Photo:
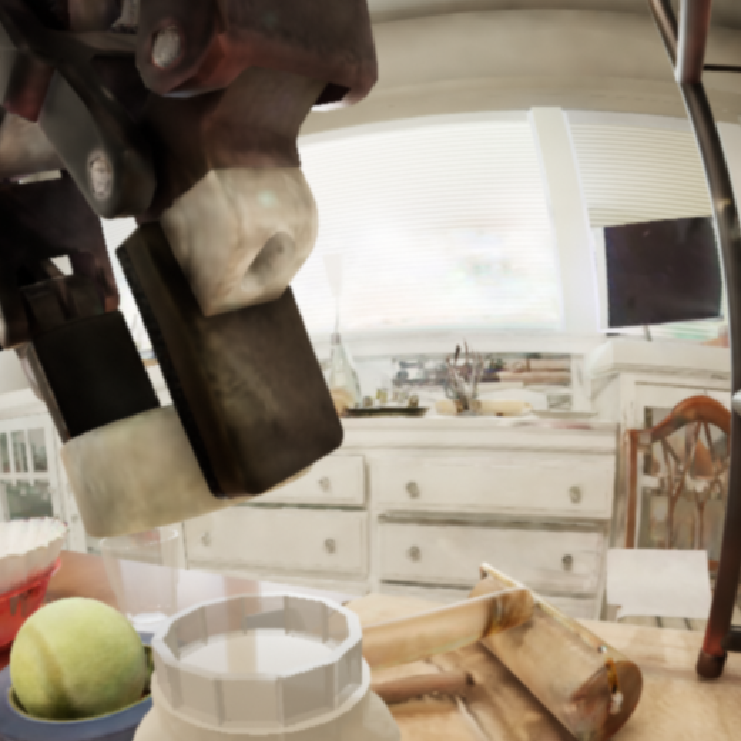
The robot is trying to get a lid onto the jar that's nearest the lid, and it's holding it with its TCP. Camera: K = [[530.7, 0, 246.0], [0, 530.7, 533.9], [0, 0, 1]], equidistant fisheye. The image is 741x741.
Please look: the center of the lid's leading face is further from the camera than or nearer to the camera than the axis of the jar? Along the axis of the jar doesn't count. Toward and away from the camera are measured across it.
Further
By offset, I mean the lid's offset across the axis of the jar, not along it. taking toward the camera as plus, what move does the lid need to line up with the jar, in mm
+8.7 mm
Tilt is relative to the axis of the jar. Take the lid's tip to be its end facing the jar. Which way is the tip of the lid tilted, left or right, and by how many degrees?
Right, 12 degrees
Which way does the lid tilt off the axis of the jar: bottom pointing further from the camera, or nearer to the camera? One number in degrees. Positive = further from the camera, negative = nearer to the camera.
-3
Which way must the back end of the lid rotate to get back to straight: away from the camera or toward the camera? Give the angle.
Toward the camera, 3°
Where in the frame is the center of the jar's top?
(256, 628)
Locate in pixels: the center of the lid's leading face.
(200, 500)
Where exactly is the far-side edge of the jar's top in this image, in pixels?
(249, 592)
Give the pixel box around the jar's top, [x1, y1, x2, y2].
[152, 591, 361, 680]
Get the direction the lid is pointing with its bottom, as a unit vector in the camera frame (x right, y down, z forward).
[0.28, 0.94, 0.20]
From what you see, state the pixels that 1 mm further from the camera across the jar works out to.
2.5
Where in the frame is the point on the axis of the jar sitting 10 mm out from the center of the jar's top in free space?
(252, 571)
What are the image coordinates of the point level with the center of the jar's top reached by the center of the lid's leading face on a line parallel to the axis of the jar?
(211, 612)
